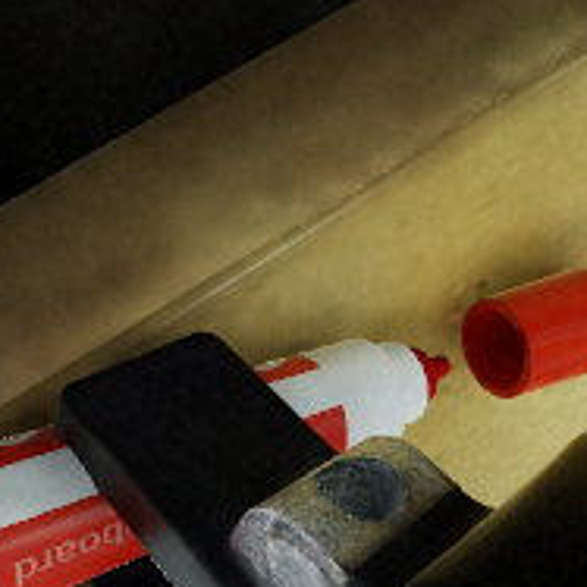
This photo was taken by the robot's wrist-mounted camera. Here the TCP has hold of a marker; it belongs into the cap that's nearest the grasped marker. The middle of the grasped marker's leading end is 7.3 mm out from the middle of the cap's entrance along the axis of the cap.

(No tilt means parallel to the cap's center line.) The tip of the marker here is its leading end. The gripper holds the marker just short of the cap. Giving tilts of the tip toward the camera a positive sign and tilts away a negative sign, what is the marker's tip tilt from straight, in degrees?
-7°

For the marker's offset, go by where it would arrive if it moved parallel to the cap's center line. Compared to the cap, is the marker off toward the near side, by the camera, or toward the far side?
Toward the far side, 4 mm.

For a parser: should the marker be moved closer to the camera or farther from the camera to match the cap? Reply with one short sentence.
It should be moved closer to the camera.
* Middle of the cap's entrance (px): (493, 349)
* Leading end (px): (443, 365)
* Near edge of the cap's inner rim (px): (520, 340)
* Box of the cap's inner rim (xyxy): [465, 308, 524, 390]
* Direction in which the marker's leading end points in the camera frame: [0.75, -0.18, 0.64]
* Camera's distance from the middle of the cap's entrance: 13.4 cm
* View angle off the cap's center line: 50°
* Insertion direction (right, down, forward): [0.82, -0.19, 0.54]
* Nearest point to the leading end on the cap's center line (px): (459, 360)
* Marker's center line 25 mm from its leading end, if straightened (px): (310, 408)
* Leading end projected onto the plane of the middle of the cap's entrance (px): (478, 354)
